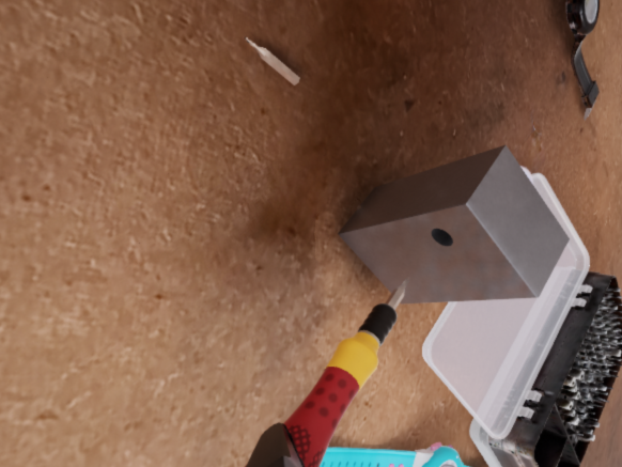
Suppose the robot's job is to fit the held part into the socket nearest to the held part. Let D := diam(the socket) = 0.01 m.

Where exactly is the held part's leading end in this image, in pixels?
[409, 277]
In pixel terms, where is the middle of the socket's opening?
[442, 237]
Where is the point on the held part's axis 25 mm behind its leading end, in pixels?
[381, 320]
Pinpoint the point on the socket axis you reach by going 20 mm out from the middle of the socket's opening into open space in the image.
[417, 273]
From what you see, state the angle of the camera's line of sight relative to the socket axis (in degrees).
57
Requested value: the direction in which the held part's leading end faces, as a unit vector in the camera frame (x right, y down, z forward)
[0.44, -0.63, 0.64]
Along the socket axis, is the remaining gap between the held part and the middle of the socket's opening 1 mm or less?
No
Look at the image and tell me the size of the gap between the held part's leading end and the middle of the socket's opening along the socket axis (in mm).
21
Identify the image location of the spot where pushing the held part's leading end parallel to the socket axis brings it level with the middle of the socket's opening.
[433, 241]
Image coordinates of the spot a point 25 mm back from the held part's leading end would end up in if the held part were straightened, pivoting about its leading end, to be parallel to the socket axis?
[376, 325]
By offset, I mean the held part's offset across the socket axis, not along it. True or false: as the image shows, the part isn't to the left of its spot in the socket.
False
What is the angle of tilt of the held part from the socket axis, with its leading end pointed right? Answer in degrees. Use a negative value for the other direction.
-1
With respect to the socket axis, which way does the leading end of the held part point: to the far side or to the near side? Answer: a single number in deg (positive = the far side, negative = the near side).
13
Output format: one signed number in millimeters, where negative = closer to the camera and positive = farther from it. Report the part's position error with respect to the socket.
6
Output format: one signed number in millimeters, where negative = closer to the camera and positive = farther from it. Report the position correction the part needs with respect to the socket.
-6
